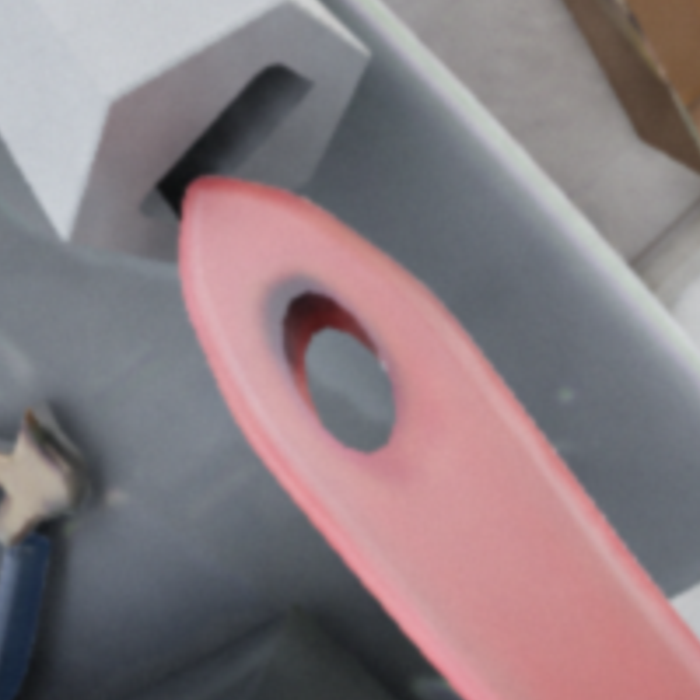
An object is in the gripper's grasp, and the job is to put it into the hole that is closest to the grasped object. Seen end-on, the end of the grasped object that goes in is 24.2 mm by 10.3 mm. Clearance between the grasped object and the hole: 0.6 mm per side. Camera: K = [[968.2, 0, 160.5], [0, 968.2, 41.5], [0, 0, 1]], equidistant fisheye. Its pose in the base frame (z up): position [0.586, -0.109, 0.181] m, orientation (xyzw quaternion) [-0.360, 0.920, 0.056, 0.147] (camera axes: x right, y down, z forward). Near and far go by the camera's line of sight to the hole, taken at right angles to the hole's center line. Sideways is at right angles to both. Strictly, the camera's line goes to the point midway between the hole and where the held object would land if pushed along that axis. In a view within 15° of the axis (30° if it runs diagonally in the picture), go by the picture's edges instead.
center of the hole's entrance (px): (225, 147)
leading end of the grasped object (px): (202, 194)
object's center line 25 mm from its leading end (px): (322, 346)
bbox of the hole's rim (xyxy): [129, 57, 317, 226]
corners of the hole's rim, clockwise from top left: (271, 57), (317, 83), (184, 226), (129, 212)
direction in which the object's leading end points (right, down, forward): [-0.49, -0.56, 0.67]
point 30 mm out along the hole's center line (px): (372, 333)
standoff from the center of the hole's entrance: 0.0032 m
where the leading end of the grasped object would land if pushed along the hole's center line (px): (189, 176)
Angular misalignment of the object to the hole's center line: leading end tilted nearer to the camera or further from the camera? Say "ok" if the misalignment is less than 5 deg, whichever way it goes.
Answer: ok
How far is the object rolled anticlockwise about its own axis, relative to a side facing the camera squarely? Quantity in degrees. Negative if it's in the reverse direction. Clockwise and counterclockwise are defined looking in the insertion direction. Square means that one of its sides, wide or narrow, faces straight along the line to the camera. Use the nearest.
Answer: -4
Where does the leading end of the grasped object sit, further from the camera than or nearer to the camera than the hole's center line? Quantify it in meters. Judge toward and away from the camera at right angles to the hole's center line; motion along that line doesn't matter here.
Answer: 0.0003 m further
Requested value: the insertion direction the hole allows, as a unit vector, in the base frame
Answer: [0.90, 0.00, -0.44]
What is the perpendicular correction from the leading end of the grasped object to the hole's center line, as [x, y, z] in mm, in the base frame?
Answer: [-0.6, -5.4, -1.3]
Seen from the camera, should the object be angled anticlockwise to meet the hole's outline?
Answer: Yes
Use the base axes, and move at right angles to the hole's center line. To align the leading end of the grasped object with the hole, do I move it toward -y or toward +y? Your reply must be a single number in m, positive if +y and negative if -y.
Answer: -0.0054
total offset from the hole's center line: 0.0056 m
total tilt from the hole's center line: 4 deg
